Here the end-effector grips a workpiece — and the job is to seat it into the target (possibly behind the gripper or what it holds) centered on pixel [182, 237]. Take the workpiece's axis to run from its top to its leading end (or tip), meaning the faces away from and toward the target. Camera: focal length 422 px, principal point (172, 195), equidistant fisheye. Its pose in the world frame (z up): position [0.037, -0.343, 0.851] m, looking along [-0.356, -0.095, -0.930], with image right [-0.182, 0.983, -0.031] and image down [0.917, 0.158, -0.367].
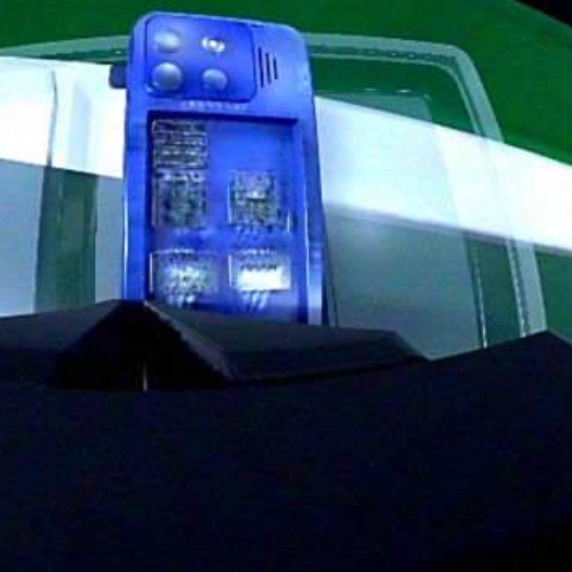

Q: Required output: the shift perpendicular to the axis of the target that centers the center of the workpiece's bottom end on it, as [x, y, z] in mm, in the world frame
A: [-3.3, -8.1, 0.0]
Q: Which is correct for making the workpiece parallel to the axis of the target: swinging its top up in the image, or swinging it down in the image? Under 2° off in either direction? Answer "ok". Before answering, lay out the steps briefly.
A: Leading end at (208, 237)
10 mm back along its center line: (215, 234)
If it were straight, that would be at (210, 226)
The difference has a component of 7.5 px down in the image
At about 3.65 px/mm, that's 7.5 / 3.65 = 2.1 mm
Its top leans asin(2.1 / 10) = 12° that way, so its leading end points up in the image
Answer: up
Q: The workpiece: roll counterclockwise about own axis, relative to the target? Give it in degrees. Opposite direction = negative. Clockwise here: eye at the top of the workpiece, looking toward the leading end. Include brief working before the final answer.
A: Across its leading end, its midline runs from (205, 37) to (205, 450)
Matched to the target, that would run from (200, 36) to (211, 449)
So it's rolled about 2° clockwise
Answer: -2
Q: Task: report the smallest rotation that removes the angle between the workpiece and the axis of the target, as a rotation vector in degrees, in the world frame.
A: [11, -10, 0]
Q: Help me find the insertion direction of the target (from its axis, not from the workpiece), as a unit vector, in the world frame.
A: [0.00, 0.00, -1.00]
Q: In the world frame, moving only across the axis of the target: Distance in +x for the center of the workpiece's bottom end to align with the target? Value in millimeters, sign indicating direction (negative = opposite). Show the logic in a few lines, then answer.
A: Move right ≈ -7.4 mm, along [-0.18, 0.98, 0.00]
Move down in the image ≈ -4.7 mm, along [0.98, 0.18, 0.00]
x: -7.4 × -0.18 + -4.7 × 0.98 = -3.3 mm
Answer: -3.3
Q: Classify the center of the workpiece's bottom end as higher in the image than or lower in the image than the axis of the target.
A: lower
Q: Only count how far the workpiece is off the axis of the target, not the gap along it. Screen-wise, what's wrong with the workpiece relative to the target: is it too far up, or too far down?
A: It's too far down on the screen.
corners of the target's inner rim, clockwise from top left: (75, 56), (274, 48), (323, 469), (58, 478)
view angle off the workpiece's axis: 12°
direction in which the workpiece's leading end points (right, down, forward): [-0.12, 0.16, 0.98]
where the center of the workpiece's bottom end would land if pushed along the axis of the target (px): (205, 251)
